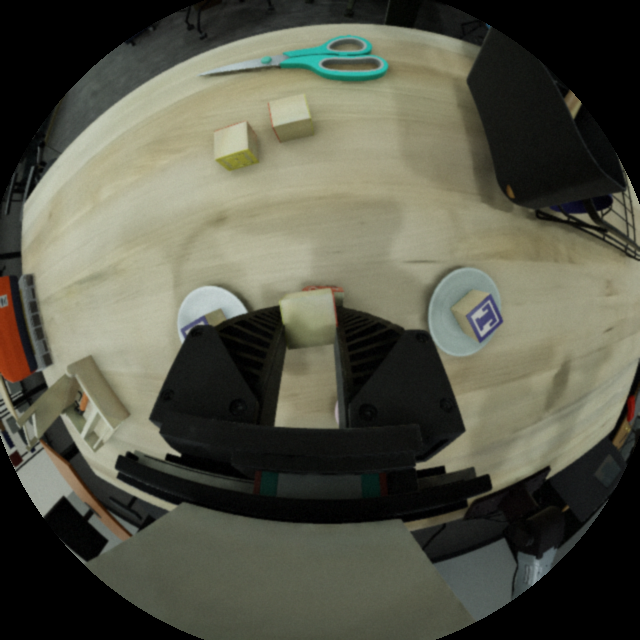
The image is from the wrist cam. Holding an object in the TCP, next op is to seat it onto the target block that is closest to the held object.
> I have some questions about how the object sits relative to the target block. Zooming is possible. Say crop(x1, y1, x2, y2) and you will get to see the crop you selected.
crop(250, 240, 350, 340)
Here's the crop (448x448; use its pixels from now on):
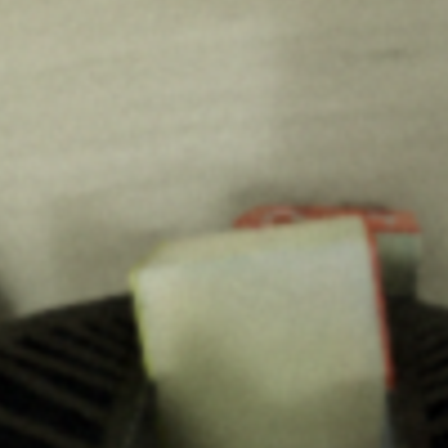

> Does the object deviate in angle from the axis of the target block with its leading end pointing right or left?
Left

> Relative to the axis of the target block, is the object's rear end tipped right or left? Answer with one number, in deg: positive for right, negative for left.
3

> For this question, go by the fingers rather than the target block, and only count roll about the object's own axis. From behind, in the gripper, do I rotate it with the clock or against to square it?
with

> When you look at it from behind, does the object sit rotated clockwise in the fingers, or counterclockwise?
counterclockwise

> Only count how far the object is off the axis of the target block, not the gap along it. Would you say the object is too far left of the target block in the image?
Yes

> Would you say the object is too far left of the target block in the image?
Yes

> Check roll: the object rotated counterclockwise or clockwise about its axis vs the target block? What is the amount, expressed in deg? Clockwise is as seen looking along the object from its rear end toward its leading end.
Counterclockwise, 9°

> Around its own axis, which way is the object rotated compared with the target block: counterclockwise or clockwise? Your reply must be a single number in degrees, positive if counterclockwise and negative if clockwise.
9
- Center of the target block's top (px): x=323, y=321
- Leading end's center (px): x=277, y=322
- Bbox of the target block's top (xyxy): [230, 222, 421, 417]
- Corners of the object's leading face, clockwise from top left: x=163, y=241, x=364, y=213, x=388, y=401, x=194, y=426
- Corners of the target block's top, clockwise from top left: x=231, y=222, x=421, y=227, x=412, y=417, x=230, y=410
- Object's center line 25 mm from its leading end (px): x=269, y=361
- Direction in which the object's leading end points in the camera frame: [0.00, -0.23, 0.97]
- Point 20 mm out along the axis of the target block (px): x=316, y=349

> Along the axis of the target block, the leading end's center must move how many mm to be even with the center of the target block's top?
Unclear when looking along the axis: roughly 3 to 20 mm. A look from the side would settle it.
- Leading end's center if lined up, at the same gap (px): x=321, y=330
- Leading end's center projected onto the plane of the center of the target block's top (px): x=281, y=312
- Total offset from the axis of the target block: 6.7 mm
